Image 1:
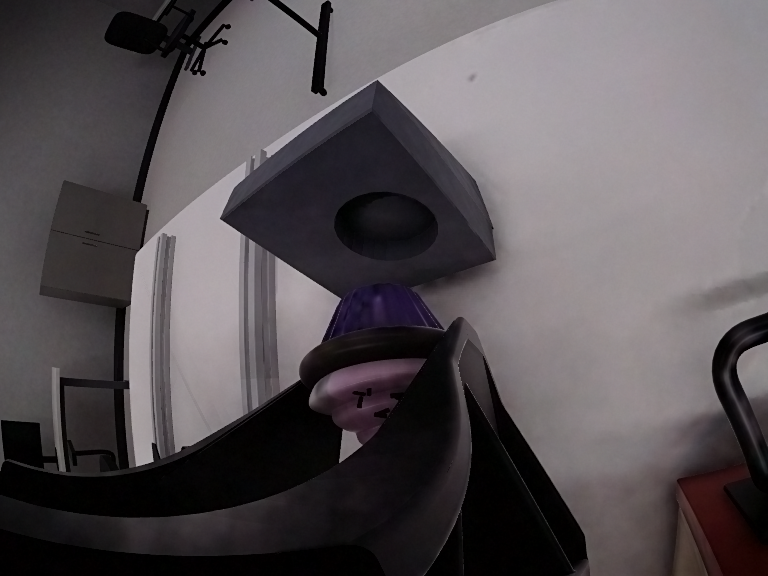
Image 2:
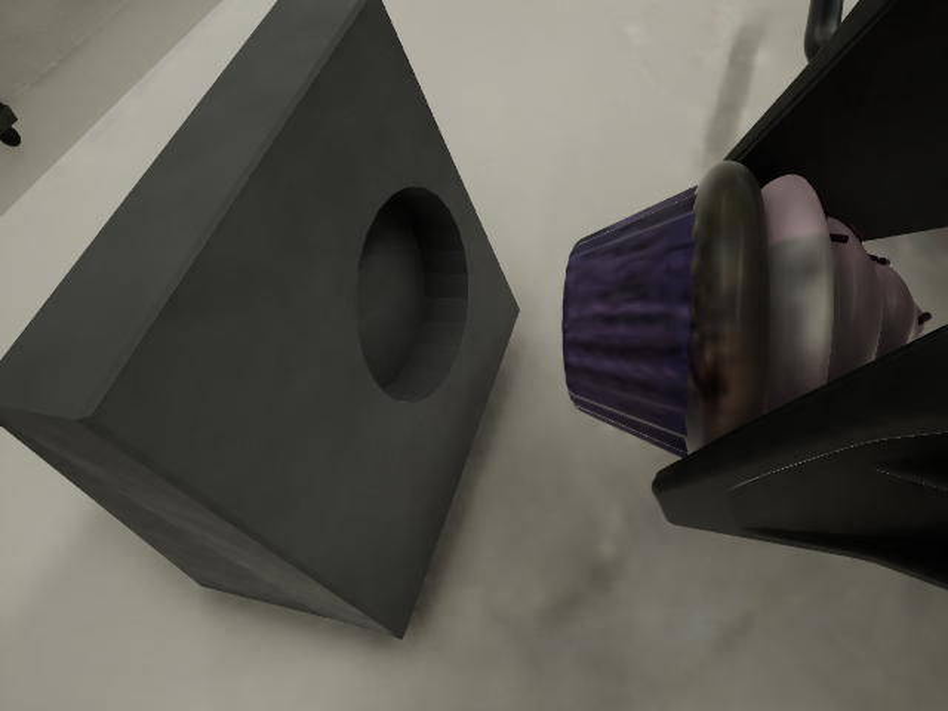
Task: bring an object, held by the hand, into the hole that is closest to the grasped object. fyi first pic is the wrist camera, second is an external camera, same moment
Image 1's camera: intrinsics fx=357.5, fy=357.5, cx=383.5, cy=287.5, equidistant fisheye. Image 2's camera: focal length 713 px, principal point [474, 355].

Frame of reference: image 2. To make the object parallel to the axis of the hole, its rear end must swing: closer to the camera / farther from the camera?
Closer
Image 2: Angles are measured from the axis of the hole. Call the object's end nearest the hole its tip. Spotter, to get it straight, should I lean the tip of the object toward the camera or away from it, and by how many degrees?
Away from the camera, 10°
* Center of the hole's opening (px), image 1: [385, 229]
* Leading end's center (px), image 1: [378, 303]
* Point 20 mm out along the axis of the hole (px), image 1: [382, 271]
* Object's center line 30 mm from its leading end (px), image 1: [388, 385]
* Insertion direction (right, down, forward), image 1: [0.07, -0.85, 0.52]
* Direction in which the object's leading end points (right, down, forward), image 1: [-0.11, -0.84, 0.53]
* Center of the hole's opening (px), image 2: [419, 296]
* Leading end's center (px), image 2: [574, 325]
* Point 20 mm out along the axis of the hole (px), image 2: [515, 301]
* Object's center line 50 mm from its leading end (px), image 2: [899, 325]
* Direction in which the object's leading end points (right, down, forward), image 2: [-0.96, -0.01, 0.29]
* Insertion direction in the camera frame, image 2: [-0.89, -0.08, 0.44]
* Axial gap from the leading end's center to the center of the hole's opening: 31.3 mm
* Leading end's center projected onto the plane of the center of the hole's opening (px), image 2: [419, 315]
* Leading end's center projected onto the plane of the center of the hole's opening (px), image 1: [384, 235]
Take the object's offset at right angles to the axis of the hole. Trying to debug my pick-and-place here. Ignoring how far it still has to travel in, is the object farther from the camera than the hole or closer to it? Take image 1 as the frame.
Farther
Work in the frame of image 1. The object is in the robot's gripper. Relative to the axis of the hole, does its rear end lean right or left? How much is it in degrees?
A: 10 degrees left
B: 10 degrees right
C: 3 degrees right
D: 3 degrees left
B
